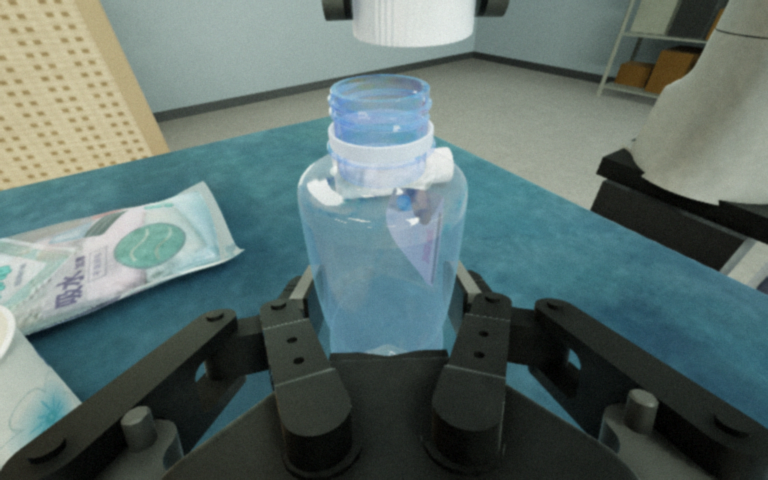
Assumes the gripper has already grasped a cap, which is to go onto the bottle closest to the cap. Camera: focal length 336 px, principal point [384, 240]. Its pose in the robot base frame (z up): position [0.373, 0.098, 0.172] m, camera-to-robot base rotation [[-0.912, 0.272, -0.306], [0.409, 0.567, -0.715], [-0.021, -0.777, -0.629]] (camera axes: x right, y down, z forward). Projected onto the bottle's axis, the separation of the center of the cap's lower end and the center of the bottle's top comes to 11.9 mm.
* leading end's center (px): [412, 31]
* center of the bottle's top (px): [379, 86]
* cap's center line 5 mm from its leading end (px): [412, 9]
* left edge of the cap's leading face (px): [353, 33]
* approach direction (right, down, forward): [0.02, 0.78, 0.63]
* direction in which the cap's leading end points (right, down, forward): [0.03, 0.72, 0.69]
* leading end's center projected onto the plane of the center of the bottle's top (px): [410, 79]

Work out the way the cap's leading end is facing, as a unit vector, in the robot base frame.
[-0.04, -0.07, -1.00]

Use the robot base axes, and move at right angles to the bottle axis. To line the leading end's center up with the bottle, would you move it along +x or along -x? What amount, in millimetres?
10.8 mm +x

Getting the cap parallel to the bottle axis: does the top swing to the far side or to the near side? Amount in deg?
5 degrees to the far side

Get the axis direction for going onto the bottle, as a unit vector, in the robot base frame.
[0.00, 0.00, -1.00]

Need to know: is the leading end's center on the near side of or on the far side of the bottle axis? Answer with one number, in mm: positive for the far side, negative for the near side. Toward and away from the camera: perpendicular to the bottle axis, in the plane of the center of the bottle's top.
6.6

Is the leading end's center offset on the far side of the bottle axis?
yes

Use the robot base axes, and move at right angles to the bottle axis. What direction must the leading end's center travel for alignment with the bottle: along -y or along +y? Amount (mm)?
2.1 mm +y
